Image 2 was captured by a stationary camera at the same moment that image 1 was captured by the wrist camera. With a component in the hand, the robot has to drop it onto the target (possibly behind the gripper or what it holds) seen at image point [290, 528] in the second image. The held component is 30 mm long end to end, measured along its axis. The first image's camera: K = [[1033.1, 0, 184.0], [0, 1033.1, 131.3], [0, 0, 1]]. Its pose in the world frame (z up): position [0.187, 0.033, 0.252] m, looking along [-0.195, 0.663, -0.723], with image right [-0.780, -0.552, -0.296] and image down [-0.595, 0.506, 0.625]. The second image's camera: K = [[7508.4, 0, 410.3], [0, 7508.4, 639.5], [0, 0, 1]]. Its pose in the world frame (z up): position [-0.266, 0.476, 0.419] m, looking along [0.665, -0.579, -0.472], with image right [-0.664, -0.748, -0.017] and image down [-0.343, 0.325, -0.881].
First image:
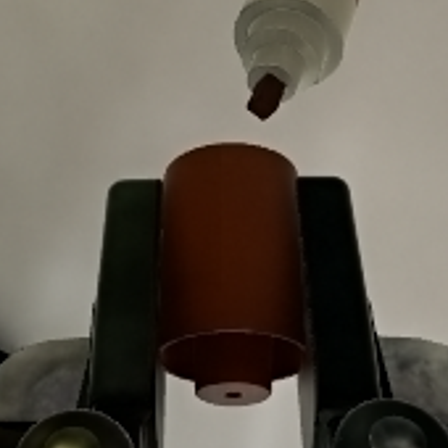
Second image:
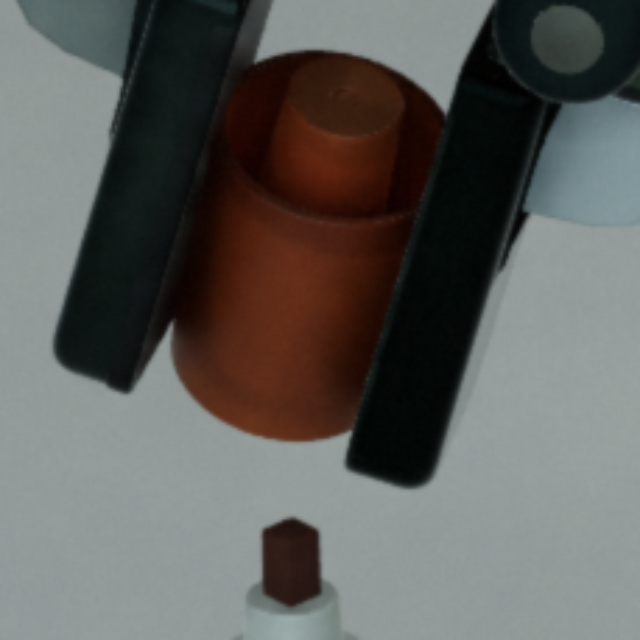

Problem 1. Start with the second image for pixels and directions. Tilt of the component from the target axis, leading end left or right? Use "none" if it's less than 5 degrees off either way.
Left

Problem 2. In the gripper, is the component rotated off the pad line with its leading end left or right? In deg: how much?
Right, 1 degree

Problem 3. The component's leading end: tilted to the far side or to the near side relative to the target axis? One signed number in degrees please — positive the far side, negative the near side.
20

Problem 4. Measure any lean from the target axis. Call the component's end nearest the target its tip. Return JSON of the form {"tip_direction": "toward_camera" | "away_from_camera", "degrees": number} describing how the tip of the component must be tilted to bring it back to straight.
{"tip_direction": "toward_camera", "degrees": 20}
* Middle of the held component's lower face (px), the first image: [230, 177]
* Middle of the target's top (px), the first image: [261, 109]
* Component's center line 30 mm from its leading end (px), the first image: [233, 393]
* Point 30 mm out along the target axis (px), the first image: [202, 255]
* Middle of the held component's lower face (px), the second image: [280, 361]
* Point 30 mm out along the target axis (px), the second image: [281, 194]
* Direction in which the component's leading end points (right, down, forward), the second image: [-0.18, 0.66, 0.73]
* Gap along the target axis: 15.1 mm
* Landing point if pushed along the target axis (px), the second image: [285, 528]
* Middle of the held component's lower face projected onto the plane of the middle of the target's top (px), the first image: [258, 108]

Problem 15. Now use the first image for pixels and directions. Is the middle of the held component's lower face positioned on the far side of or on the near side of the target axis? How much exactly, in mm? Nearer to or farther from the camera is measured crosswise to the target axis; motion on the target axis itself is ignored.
Far side, 0.1 mm
